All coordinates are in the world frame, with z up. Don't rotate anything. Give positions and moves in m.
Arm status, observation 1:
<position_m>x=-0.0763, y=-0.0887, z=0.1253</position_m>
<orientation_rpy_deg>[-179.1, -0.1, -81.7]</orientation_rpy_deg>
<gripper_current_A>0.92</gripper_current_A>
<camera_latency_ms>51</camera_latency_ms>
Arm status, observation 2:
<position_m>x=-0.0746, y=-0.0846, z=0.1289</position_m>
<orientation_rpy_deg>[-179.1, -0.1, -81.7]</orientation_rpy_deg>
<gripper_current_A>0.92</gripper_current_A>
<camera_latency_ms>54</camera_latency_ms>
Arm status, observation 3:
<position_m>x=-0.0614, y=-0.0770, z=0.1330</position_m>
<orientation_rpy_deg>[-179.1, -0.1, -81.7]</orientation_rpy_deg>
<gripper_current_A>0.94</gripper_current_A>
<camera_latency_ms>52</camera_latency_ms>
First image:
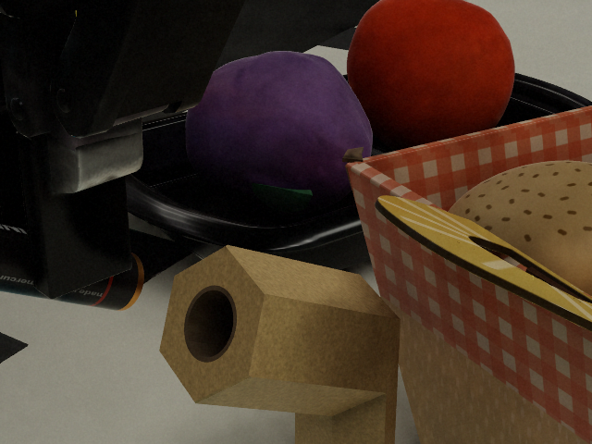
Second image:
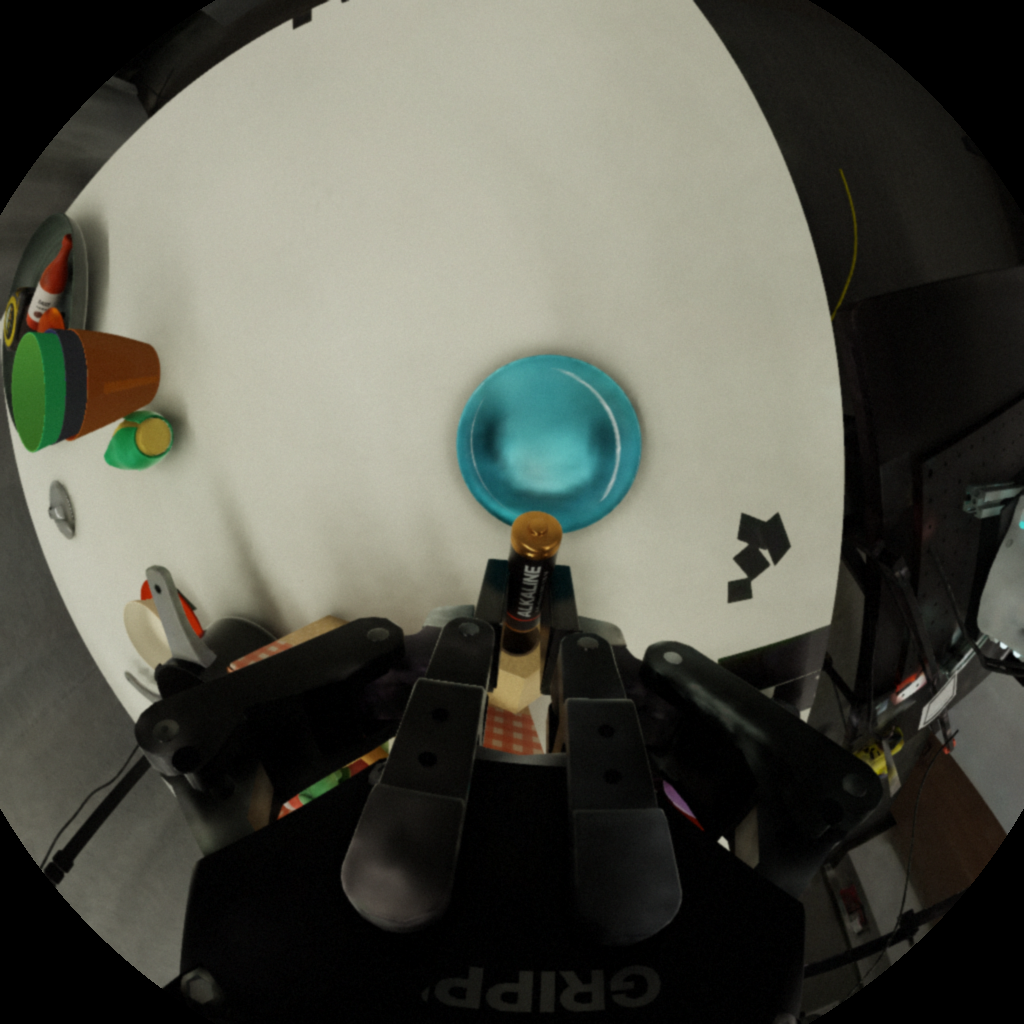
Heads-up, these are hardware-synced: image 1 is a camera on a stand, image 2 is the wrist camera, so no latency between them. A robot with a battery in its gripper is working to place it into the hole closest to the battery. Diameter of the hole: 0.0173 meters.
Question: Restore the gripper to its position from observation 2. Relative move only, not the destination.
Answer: x=-0.0132, y=-0.0076, z=-0.0041
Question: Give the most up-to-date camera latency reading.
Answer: 52 ms
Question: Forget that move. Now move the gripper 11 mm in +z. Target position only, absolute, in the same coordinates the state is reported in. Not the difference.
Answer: x=-0.0614, y=-0.0770, z=0.1440
